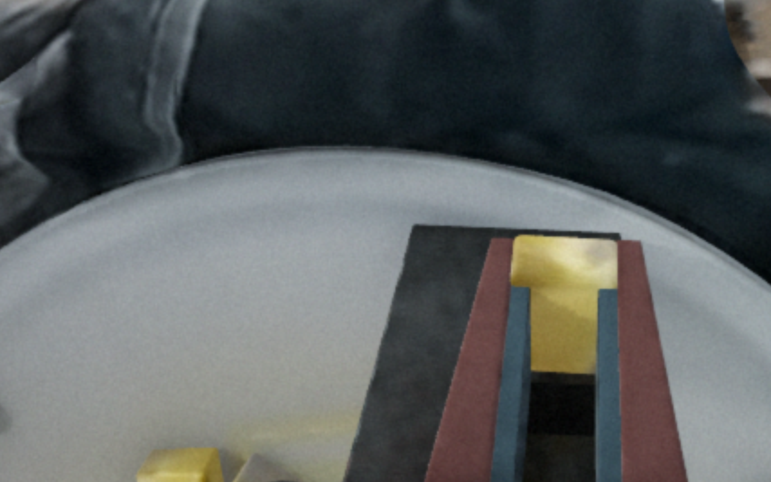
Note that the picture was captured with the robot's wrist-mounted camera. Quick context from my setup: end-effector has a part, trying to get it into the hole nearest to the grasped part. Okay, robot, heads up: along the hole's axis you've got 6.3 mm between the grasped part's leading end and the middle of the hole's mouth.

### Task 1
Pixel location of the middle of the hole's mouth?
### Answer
[556, 407]
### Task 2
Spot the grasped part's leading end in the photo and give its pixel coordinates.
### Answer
[560, 349]
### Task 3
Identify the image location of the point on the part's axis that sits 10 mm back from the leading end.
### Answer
[562, 303]
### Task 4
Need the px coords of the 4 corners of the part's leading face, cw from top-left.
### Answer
[512, 322], [611, 327], [612, 378], [507, 371]
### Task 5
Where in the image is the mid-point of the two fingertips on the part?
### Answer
[565, 298]
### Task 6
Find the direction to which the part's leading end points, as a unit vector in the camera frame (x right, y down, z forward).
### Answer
[-0.01, 0.86, 0.51]
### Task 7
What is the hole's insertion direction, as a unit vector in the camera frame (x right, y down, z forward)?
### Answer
[-0.03, 0.96, 0.28]
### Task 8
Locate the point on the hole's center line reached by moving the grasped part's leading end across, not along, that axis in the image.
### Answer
[558, 373]
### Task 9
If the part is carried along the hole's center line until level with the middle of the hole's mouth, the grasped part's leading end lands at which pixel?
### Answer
[558, 381]
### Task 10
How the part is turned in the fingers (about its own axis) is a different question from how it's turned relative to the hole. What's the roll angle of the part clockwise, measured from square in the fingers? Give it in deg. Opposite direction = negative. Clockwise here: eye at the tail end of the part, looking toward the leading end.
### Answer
0
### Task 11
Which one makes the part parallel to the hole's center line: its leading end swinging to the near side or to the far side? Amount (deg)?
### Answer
14 degrees to the near side
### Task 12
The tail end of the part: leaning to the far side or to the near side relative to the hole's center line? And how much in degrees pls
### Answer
14 degrees to the near side
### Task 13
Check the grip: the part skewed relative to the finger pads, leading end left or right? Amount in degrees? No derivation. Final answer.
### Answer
2 degrees left
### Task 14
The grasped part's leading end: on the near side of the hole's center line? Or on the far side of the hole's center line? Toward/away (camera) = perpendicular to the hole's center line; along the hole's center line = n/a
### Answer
far side
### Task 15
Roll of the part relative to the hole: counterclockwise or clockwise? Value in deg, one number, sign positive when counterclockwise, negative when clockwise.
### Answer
-3
